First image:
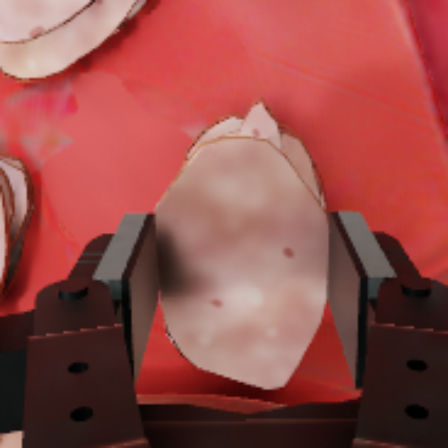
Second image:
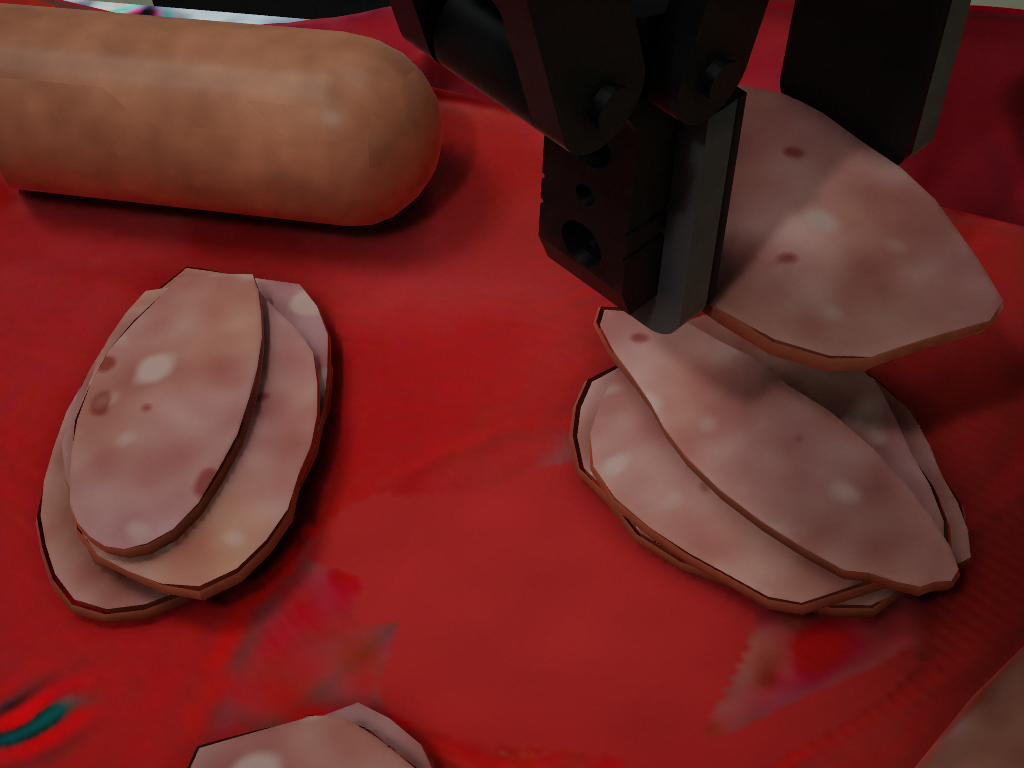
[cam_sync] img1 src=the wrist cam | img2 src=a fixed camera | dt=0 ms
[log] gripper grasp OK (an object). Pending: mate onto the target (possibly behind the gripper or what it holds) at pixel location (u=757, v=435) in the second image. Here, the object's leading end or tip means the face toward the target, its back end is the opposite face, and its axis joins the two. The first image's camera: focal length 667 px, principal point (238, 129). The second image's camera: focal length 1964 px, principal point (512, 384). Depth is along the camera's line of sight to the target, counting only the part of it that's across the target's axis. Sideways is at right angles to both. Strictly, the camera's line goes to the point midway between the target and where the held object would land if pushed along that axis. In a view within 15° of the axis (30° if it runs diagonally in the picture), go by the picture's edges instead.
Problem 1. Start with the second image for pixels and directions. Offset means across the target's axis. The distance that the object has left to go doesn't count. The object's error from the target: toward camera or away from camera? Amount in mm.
Away from camera, 3 mm.
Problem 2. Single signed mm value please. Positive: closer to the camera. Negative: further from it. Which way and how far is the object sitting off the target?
-3
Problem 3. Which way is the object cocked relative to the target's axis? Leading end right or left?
Left
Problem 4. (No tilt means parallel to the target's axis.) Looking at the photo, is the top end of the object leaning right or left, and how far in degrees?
Right, 11°
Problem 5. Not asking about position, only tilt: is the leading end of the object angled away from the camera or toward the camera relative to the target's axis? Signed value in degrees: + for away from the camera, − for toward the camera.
1
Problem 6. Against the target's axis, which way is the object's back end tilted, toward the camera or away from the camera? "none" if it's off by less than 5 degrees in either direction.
none
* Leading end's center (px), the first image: (241, 265)
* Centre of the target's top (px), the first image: (242, 224)
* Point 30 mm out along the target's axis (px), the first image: (229, 254)
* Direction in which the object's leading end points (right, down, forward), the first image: [-0.01, -0.27, 0.96]
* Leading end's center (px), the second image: (764, 221)
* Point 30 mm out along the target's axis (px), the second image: (750, 293)
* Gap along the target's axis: 40 mm
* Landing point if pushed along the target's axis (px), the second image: (771, 417)
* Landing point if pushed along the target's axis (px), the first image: (256, 222)
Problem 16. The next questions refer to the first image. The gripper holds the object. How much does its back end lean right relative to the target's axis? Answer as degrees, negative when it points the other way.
10
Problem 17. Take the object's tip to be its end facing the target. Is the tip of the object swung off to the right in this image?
No.
